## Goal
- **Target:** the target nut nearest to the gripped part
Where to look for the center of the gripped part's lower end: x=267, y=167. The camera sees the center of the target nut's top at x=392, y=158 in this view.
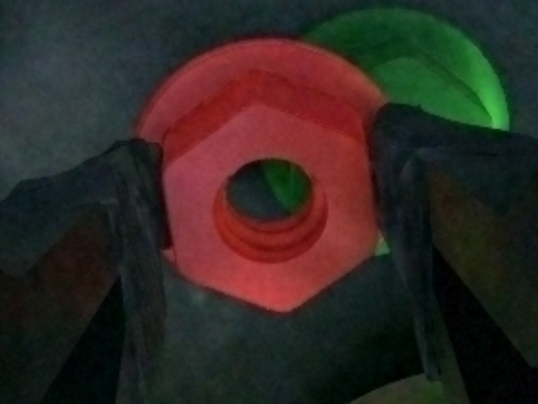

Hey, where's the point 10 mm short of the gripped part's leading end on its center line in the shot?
x=270, y=200

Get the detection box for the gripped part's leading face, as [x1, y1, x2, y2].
[129, 35, 404, 290]

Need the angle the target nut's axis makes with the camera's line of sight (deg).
19°

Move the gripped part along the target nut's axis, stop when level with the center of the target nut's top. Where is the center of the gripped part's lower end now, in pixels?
x=267, y=163

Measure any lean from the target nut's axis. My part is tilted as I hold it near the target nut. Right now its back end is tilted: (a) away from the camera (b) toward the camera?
a

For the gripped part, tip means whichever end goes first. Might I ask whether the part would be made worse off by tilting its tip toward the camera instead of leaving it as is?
Yes
